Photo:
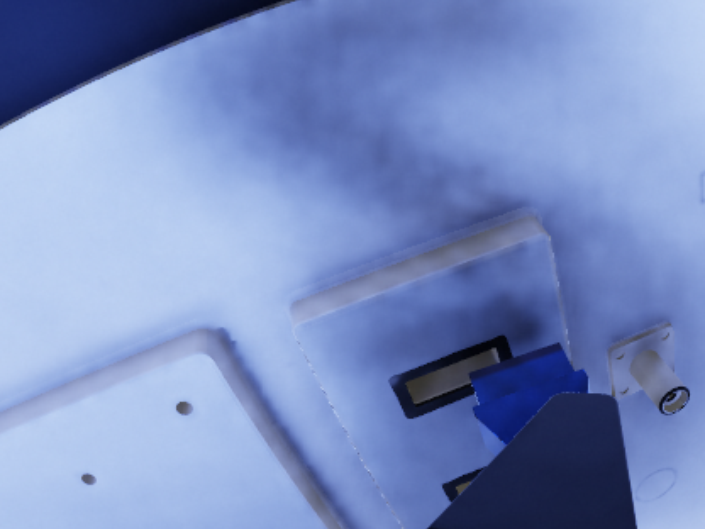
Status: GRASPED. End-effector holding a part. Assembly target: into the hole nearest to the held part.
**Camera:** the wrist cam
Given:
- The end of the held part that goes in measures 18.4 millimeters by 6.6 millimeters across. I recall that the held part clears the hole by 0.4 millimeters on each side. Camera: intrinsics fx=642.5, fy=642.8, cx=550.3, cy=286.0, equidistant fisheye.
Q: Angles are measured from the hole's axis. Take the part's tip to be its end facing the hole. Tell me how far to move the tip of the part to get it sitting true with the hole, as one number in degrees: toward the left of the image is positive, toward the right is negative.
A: 5°

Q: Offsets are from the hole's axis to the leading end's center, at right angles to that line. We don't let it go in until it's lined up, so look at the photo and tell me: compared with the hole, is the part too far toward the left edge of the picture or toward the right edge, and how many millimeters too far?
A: Toward the right edge, 11.6 mm

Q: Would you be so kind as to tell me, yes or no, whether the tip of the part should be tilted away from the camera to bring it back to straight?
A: Yes
